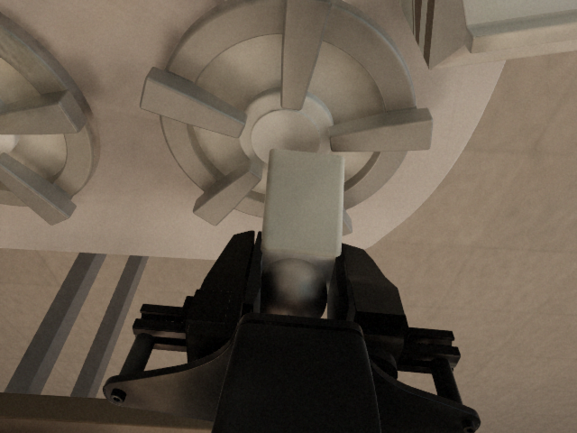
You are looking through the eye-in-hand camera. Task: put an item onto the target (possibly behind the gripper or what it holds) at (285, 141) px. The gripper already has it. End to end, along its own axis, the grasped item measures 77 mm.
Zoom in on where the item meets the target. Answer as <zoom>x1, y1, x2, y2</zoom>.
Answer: <zoom>160, 0, 520, 360</zoom>
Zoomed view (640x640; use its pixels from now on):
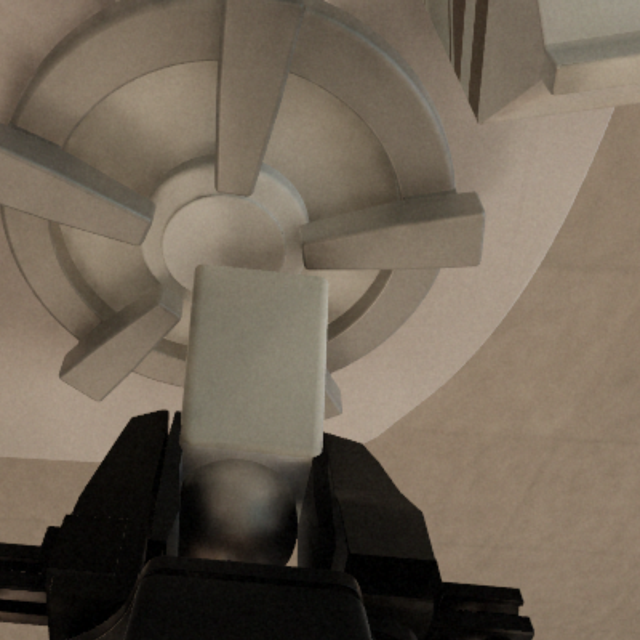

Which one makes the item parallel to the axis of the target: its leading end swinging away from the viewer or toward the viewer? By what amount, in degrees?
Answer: 0 degrees

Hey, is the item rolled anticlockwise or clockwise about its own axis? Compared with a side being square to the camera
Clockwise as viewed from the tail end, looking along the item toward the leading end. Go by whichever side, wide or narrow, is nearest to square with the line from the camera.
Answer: clockwise

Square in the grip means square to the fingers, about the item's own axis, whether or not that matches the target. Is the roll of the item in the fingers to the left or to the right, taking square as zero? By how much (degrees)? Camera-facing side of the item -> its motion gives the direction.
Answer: 2 degrees right

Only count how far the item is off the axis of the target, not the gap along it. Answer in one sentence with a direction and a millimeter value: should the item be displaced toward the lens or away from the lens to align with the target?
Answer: It should be displaced 7.0 mm toward the lens.

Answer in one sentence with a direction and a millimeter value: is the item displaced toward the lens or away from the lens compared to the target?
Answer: It is displaced 7.0 mm away from the lens.

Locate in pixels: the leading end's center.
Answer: (255, 320)

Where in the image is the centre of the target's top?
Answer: (223, 251)

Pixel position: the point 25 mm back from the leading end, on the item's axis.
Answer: (250, 386)

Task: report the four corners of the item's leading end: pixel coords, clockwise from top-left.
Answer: (195, 261), (330, 276), (307, 372), (189, 359)

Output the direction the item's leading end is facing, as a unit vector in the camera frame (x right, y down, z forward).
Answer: [0.07, -0.72, 0.69]

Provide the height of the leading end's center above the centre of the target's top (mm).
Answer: 21.1

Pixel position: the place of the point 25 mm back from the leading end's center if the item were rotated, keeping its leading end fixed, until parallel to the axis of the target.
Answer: (252, 386)

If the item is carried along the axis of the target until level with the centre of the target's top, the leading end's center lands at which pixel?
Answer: (256, 273)
